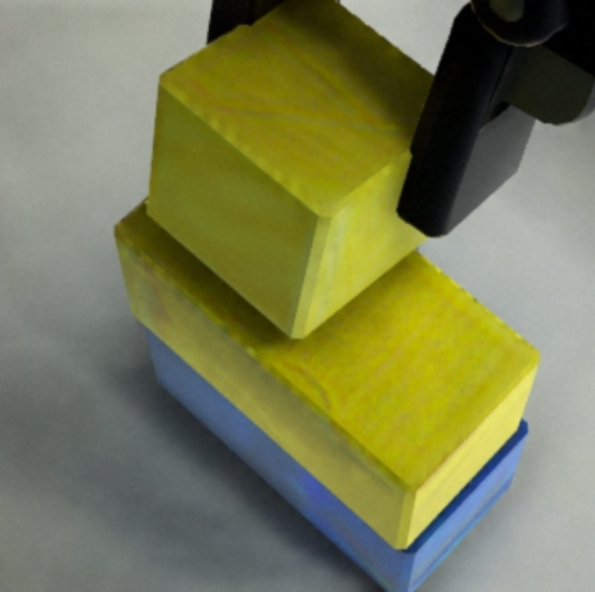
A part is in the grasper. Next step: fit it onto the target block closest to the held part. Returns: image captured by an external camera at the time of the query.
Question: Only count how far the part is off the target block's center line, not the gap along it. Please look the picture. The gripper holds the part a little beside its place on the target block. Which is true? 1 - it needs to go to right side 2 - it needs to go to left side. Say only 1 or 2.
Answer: 1
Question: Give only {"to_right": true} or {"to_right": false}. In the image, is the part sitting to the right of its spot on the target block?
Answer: {"to_right": false}
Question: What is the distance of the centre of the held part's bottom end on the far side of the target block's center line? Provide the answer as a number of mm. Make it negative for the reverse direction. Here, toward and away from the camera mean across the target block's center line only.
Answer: 8
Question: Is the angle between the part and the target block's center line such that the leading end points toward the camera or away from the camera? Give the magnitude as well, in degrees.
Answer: Toward, 11°
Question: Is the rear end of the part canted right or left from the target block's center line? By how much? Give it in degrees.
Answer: Right, 8°
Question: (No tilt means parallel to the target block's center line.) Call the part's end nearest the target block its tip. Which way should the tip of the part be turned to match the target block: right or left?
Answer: Right
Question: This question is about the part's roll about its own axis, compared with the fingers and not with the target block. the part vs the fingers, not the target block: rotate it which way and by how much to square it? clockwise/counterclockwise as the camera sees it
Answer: counterclockwise, 2°
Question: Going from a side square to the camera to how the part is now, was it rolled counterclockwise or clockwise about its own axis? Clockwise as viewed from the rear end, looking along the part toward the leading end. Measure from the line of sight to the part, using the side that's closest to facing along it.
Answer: Clockwise
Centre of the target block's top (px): [323, 290]
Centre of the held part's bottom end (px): [290, 223]
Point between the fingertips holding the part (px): [357, 128]
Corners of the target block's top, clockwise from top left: [106, 227], [246, 106], [548, 354], [411, 496]
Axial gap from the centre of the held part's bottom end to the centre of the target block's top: 6 mm
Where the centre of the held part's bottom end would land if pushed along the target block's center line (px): [290, 242]
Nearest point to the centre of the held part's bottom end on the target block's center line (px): [324, 271]
